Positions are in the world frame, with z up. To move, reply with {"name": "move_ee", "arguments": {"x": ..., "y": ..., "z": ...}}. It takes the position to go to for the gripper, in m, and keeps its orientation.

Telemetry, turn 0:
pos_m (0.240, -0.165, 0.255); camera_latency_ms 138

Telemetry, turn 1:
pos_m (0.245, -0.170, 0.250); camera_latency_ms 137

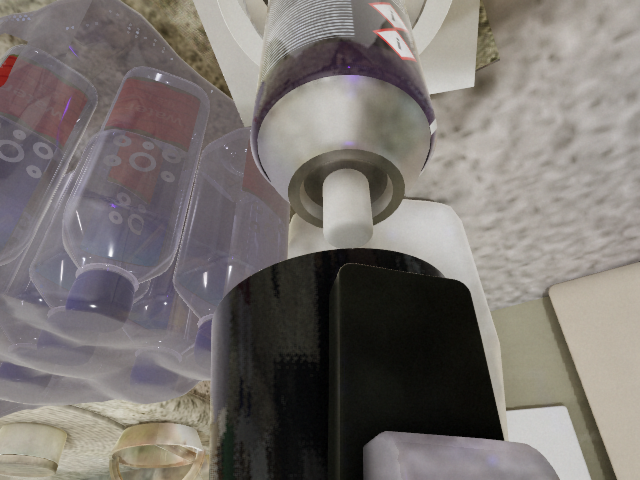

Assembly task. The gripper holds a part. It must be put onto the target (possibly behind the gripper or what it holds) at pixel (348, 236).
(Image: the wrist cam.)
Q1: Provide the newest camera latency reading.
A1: 137 ms
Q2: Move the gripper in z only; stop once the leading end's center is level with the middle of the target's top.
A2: {"name": "move_ee", "arguments": {"x": 0.245, "y": -0.170, "z": 0.230}}
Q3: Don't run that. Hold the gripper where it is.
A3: {"name": "move_ee", "arguments": {"x": 0.245, "y": -0.170, "z": 0.250}}
